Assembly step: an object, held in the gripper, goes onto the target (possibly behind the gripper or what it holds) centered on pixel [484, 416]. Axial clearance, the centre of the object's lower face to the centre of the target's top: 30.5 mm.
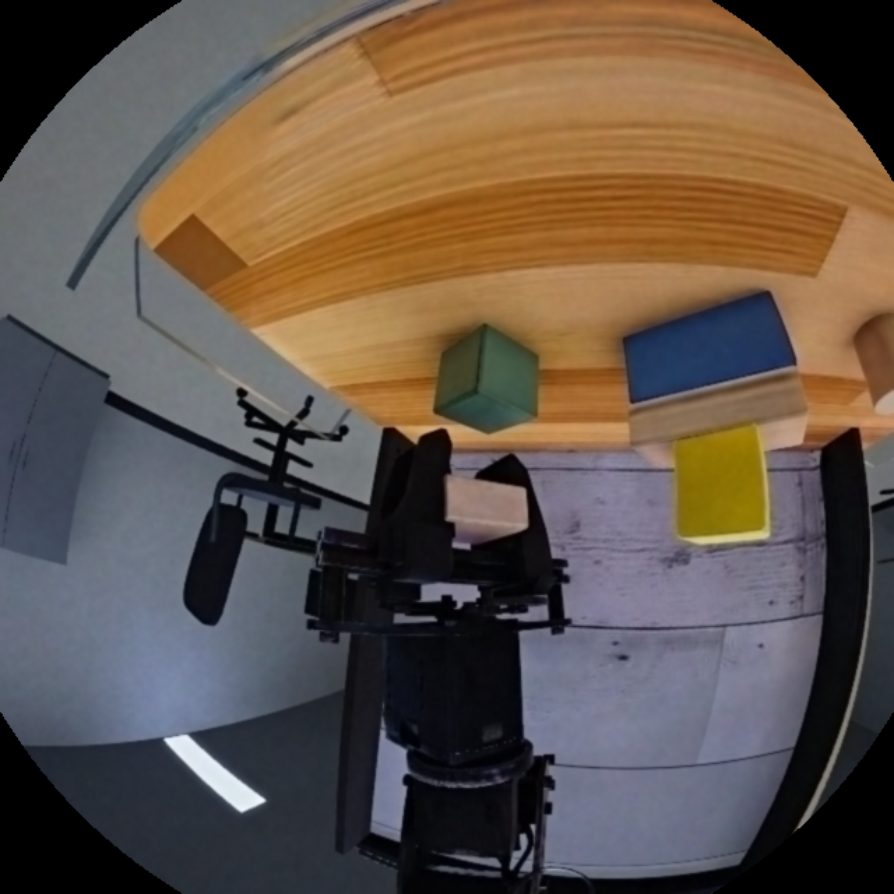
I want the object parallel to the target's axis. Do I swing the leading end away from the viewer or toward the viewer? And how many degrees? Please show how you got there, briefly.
If it were straight, the object would be seen about 79° from end-on
It's seen about 70° from end-on
Its back end leans 79 - 70 = 9° toward the viewer, so its leading end points away from the viewer
Answer: 9° toward
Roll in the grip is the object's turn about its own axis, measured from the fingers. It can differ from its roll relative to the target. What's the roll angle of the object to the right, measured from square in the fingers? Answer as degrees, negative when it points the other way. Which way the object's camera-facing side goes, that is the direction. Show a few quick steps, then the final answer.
Across its leading end, its midline runs from [428, 487] to [503, 499]
Square in the fingers, that would run from [431, 485] to [499, 501]
So it's rolled about 9° to the left
Answer: -9
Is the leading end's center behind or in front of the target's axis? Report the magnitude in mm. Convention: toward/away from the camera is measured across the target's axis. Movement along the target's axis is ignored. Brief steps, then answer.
Leading end at [467, 494], target at [484, 416]
Gap along the axis ≈ 30.5 mm
Pushed straight on, it lands at [476, 415]
Its miss has a component of 0.7 px toward the viewer
Scale that way ≈ 1.04 px/mm
Offset = 0.7 / 1.04 = 0.7 mm
Answer: 0.7 mm in front
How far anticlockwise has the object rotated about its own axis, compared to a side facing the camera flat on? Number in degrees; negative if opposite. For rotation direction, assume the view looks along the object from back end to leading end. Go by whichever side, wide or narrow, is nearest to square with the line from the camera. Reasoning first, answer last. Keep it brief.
Across its leading end, its midline runs from [428, 487] to [503, 499]
Square to the camera, that would run from [425, 494] to [509, 492]
So it's rolled about 28° clockwise
Answer: -28
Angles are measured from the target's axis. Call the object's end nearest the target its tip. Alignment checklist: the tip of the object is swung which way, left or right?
left
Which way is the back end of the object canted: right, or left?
It's canted right.
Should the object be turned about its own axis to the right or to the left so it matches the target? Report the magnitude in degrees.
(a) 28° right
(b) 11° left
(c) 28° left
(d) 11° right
d
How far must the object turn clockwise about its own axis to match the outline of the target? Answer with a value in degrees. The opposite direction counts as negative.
11
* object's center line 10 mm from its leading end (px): [468, 521]
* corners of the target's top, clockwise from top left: [430, 413], [478, 390], [539, 419], [488, 436]
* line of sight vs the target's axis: 67°
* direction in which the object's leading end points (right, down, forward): [0.00, -0.89, 0.46]
